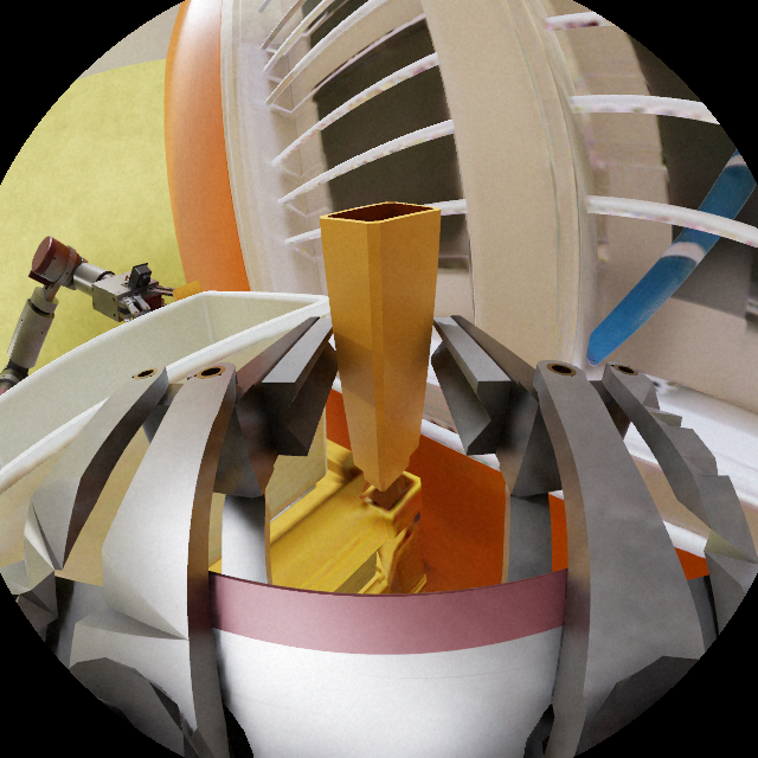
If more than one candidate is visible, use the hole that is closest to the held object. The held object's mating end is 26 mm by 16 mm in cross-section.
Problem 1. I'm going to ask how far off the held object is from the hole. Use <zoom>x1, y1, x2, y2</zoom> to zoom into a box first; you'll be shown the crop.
<zoom>290, 300, 530, 540</zoom>
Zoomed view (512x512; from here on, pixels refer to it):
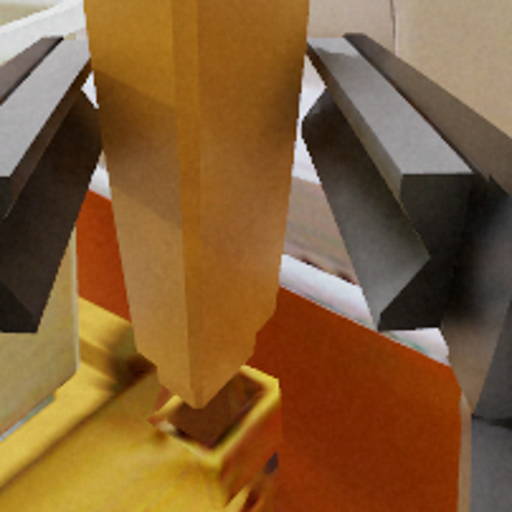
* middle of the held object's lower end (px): (207, 364)
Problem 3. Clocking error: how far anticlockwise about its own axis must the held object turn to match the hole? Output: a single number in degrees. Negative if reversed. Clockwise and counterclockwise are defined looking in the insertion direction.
1
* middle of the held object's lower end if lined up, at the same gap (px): (206, 365)
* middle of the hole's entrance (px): (213, 402)
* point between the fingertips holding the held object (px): (204, 85)
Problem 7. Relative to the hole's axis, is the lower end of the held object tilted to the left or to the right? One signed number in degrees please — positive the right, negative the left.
-5
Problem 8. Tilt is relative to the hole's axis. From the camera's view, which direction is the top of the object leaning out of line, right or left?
Right
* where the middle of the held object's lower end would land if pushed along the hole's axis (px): (213, 402)
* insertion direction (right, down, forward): [0.14, 0.89, 0.44]
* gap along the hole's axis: 16.3 mm
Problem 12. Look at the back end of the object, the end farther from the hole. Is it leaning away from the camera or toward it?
Toward it
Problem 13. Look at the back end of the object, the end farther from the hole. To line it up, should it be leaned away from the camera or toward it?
Away
